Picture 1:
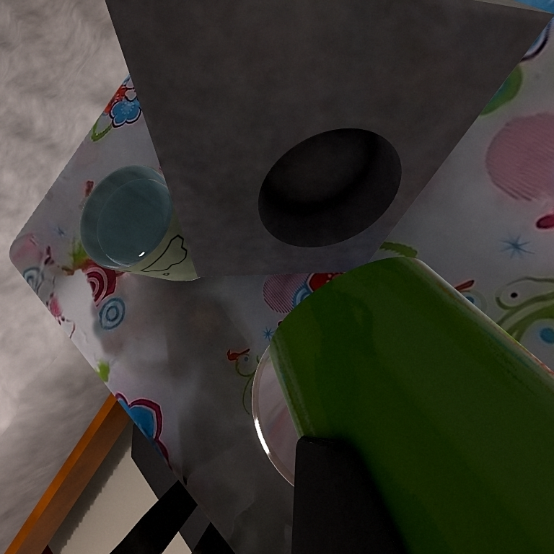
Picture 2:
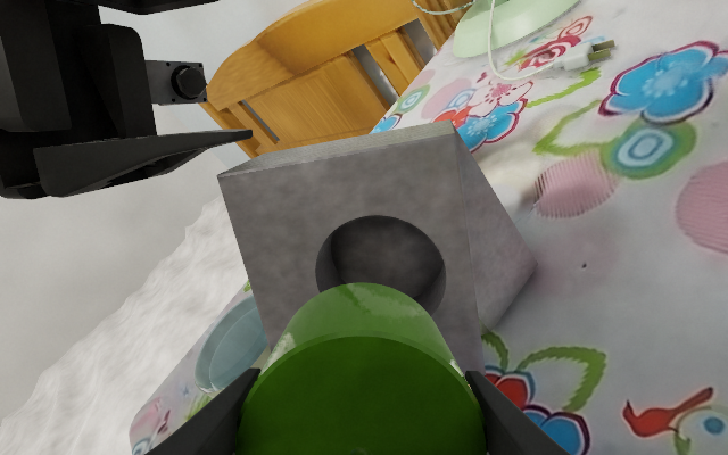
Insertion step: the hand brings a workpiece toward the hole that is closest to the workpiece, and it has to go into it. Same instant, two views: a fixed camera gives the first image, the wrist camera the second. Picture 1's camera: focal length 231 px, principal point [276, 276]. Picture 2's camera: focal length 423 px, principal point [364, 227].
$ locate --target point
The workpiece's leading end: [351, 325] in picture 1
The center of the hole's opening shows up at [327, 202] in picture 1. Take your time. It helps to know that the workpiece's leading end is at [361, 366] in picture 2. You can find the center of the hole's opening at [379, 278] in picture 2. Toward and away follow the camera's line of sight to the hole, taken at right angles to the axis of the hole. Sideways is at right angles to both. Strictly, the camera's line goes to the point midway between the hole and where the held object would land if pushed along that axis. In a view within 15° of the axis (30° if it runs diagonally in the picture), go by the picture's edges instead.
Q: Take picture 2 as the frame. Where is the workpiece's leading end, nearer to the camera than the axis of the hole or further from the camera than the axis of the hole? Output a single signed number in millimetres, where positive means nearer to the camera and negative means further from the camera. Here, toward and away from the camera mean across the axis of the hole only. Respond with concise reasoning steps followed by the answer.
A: Picture 2: leading end at [361, 366], hole at [379, 278]
Picture 1: leading end at [351, 325], hole at [327, 202]
Let g be the gap along the axis, d the offset away from picture 2's camera, and s the offset to the right in picture 2
s ≈ 2.0 mm
In picture 2 it looks 27.3 mm out along the axis: 0.46 g + 0.89 d - 0.01 s = 27.3
In picture 1 it looks 36.0 mm out along the axis: 0.7 g + 0.42 d + 0.58 s = 36.0
Solving: g = 45.4 mm, d = 7.2 mm
So: -7.2
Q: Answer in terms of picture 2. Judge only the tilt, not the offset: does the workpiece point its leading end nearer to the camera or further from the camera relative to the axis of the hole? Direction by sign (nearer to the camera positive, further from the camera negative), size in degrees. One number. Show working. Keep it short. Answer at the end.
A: If it were straight, the workpiece would be seen about 39° from end-on
It's seen about 22° from end-on
Its back end leans 39 - 22 = 17° nearer to the camera, so its leading end points further from the camera
So: -17
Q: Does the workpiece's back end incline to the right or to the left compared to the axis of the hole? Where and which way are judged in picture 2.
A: right
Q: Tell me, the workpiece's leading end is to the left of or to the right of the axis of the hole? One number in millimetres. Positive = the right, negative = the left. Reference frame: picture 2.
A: 2.0
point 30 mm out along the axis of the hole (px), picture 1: [349, 268]
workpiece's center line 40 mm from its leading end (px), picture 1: [468, 499]
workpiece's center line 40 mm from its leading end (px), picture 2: [361, 442]
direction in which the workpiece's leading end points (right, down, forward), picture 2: [0.00, -0.07, 1.00]
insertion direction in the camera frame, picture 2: [0.16, -0.34, 0.93]
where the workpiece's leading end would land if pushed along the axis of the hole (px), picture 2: [380, 294]
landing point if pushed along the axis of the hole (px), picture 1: [319, 217]
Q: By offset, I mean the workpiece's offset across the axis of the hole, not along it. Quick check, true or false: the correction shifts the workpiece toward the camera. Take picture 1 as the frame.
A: True
